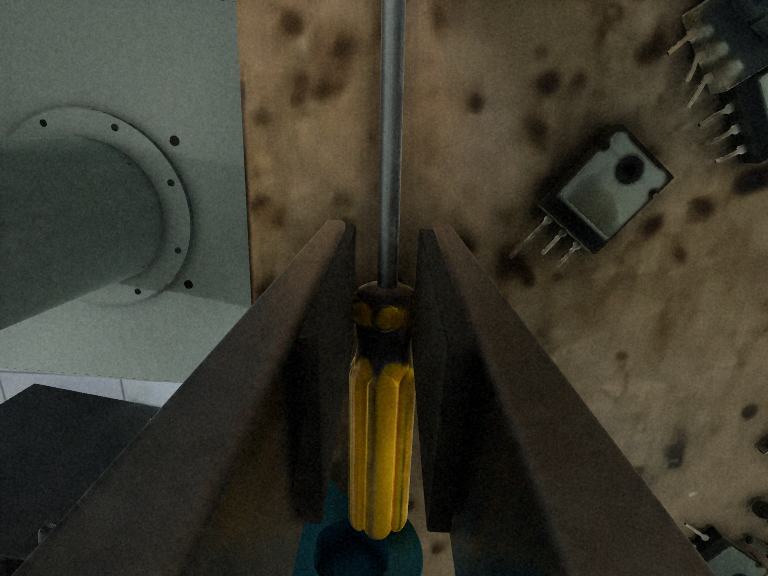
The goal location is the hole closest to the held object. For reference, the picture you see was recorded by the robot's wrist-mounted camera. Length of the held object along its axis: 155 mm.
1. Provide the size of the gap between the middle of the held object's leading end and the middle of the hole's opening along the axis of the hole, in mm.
1
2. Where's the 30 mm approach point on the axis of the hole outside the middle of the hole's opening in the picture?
(353, 456)
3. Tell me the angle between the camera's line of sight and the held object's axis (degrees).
42.6
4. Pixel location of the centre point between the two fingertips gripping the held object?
(386, 285)
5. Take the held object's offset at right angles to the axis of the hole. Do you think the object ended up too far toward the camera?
No
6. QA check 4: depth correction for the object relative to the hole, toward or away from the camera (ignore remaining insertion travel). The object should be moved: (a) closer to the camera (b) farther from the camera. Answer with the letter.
a
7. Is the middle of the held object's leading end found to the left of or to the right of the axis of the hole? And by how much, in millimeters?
7 mm right
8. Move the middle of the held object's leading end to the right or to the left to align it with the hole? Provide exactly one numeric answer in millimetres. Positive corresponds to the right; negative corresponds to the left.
-7
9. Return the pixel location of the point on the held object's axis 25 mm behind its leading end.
(379, 443)
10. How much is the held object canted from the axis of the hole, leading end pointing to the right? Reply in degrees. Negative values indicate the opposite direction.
0.5
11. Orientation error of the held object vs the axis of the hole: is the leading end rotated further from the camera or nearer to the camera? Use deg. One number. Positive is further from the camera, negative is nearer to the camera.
-0.3
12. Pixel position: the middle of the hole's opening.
(351, 550)
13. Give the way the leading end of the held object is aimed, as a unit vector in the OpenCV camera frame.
[-0.03, 0.95, 0.31]
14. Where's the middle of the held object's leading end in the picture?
(377, 517)
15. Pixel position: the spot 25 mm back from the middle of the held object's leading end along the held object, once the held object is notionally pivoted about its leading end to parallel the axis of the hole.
(380, 443)
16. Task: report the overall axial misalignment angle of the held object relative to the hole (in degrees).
0.6
